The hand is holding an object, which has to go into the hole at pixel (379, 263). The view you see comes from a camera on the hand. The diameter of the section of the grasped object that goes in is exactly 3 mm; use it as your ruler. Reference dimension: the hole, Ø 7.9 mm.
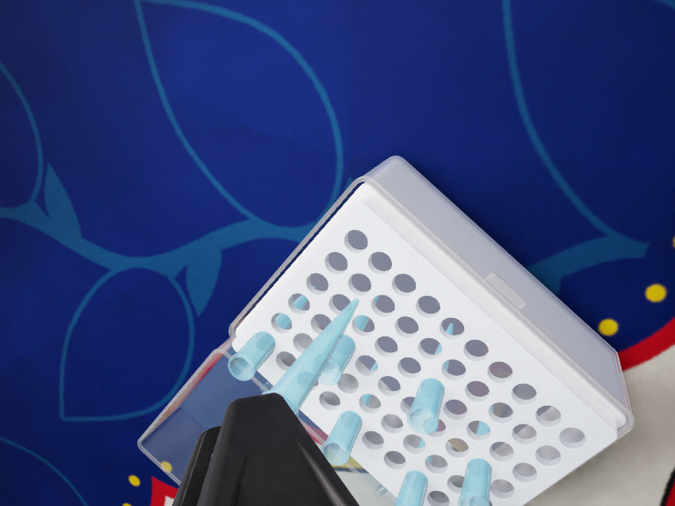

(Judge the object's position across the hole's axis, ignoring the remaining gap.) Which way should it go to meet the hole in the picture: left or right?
Left
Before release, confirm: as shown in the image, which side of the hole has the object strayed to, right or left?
Right
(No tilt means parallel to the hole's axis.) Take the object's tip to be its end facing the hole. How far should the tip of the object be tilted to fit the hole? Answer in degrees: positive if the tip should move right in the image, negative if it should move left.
-2°
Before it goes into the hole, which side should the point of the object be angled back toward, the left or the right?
It should be angled back toward the left.
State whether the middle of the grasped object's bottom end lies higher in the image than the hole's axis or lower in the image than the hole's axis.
higher
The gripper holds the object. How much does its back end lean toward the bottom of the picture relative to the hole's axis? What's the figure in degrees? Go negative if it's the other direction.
3
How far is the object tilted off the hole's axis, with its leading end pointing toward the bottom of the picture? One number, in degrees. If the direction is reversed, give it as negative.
-3
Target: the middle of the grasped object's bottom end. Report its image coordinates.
(357, 300)
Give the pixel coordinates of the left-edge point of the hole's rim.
(368, 262)
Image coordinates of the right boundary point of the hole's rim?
(392, 264)
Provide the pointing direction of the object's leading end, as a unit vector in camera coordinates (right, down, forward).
[0.33, -0.36, 0.88]
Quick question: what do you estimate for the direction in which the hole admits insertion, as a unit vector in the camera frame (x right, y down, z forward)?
[0.30, -0.32, 0.90]
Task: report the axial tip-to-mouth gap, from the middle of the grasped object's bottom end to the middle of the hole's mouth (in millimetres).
37.5 mm
